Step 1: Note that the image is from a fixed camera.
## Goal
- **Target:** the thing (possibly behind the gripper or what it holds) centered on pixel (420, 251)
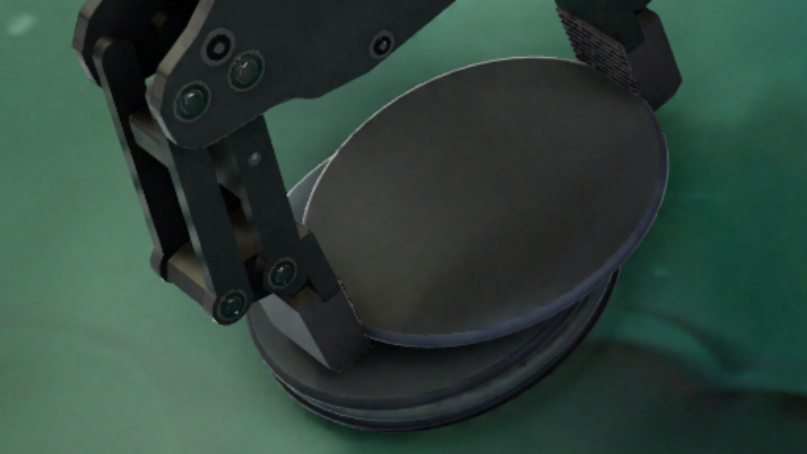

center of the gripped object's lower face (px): (484, 204)
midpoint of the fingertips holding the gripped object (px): (484, 216)
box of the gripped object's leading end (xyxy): [304, 65, 669, 350]
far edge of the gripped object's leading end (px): (428, 90)
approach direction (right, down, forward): [0.34, 0.66, 0.67]
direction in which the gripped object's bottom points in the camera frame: [0.35, 0.67, 0.65]
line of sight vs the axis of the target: 45°
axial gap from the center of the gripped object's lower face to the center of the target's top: 4.1 mm
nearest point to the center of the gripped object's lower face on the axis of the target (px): (413, 235)
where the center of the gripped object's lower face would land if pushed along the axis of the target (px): (491, 220)

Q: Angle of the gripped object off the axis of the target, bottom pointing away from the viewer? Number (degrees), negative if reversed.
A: -1

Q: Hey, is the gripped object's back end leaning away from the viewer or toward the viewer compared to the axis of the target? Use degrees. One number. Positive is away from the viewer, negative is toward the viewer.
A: +1

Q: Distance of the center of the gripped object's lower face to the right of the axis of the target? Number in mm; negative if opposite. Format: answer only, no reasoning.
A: +12.9
